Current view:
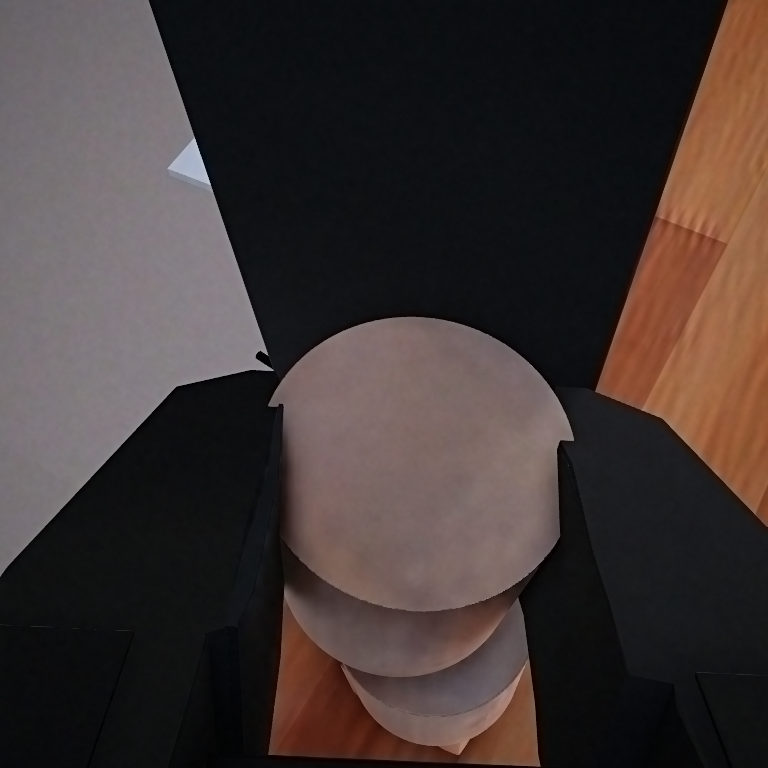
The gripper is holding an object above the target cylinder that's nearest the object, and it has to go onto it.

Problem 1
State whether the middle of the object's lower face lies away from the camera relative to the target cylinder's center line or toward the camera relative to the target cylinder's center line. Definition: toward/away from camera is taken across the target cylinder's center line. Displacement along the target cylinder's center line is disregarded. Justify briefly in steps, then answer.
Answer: Leading end at (397, 553), target cylinder at (432, 607)
Gap along the axis ≈ 20.8 mm
Pushed straight on, it lands at (404, 601)
Its miss has a component of 8.2 px away from the camera
Scale that way ≈ 7.05 px/mm
Offset = 8.2 / 7.05 = 1.2 mm
Answer: away
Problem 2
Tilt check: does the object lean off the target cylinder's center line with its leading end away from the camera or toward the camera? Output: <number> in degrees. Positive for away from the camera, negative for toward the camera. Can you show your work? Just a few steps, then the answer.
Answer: If it were straight, the object would be seen about 19° from end-on
It's seen about 18° from end-on
Its rear end leans 19 - 18 = 1° toward the camera, so its leading end points away from the camera
Answer: 1
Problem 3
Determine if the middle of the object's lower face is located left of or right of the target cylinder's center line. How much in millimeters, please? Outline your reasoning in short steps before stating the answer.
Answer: Leading end at (397, 553), target cylinder at (432, 607)
Gap along the axis ≈ 20.8 mm
Pushed straight on, it lands at (404, 601)
Its miss has a component of 27.9 px left
Scale that way ≈ 7.07 px/mm
Offset = 27.9 / 7.07 = 3.9 mm
Answer: left, 3.9 mm
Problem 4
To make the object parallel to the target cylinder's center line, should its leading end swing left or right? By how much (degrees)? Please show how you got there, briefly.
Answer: Leading end at (397, 553)
20 mm back along its center line: (410, 491)
If it were straight, that would be at (388, 487)
The difference has a component of 20.9 px right
At about 10.04 px/mm, that's 20.9 / 10.04 = 2.1 mm
Its rear end leans asin(2.1 / 20) = 6° that way, so its leading end points left
Answer: right, 6°
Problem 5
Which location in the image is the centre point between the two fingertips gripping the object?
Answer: (408, 464)
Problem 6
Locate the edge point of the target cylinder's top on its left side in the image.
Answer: (329, 615)
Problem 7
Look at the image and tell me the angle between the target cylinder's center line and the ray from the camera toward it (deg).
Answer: 15°
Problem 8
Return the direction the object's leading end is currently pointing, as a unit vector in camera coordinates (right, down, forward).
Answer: [-0.05, 0.48, 0.87]
